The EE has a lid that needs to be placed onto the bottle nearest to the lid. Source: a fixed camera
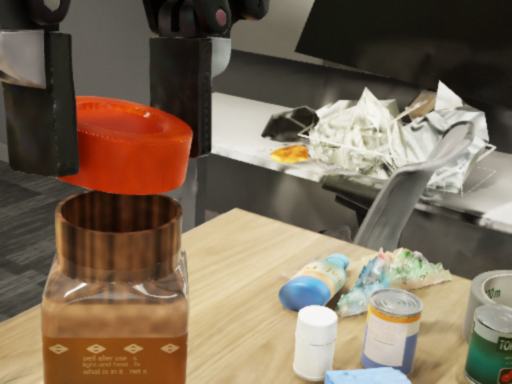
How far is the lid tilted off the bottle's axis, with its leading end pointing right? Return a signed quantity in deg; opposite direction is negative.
-9
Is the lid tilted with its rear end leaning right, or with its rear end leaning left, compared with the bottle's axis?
Right
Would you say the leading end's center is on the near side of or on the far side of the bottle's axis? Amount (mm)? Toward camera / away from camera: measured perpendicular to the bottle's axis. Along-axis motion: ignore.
4.6 mm to the far side
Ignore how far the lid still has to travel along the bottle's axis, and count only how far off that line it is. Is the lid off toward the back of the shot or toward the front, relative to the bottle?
Toward the back
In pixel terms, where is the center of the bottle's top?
[119, 209]
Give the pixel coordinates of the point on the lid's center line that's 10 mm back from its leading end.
[116, 134]
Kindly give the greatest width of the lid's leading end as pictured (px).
152
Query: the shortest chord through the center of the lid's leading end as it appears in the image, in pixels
50
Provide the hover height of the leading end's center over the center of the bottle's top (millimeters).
12.2
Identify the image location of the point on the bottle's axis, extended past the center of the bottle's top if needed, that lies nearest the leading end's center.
[119, 170]
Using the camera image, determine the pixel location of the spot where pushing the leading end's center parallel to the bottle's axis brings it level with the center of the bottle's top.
[111, 203]
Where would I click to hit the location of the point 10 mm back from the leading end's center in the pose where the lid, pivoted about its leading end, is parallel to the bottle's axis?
[111, 133]
